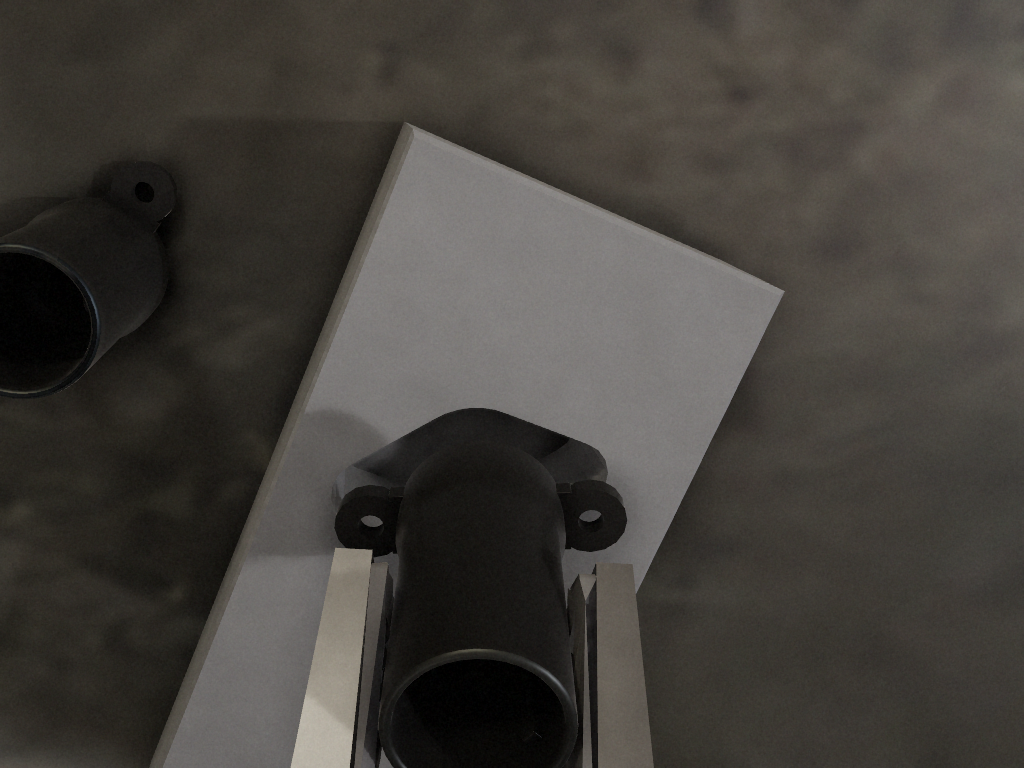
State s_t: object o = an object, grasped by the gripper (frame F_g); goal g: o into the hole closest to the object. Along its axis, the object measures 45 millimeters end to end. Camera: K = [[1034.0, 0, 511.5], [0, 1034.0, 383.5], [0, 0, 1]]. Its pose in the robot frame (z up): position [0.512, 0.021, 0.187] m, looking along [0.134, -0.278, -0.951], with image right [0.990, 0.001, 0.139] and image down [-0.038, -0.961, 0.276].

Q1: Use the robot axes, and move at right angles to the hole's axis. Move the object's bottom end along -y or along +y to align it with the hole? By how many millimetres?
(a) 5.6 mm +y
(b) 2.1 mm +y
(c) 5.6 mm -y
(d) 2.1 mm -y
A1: d
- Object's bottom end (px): x=481, y=513
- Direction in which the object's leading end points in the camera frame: [-0.02, -0.41, 0.91]

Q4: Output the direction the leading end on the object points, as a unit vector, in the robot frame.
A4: [0.12, 0.14, -0.98]
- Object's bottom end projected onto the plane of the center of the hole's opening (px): x=469, y=473
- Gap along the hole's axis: 16.4 mm
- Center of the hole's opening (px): x=471, y=485

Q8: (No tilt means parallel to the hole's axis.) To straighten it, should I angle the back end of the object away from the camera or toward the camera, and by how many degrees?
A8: Toward the camera, 6.0 degrees

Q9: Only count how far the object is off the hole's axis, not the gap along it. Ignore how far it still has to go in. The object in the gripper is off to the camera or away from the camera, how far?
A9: To the camera, 2.1 mm.
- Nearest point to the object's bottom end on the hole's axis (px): x=483, y=526

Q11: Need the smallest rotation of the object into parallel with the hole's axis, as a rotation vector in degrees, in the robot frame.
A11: [-8, 7, 0]
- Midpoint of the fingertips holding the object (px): x=481, y=585
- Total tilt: 10.3 degrees
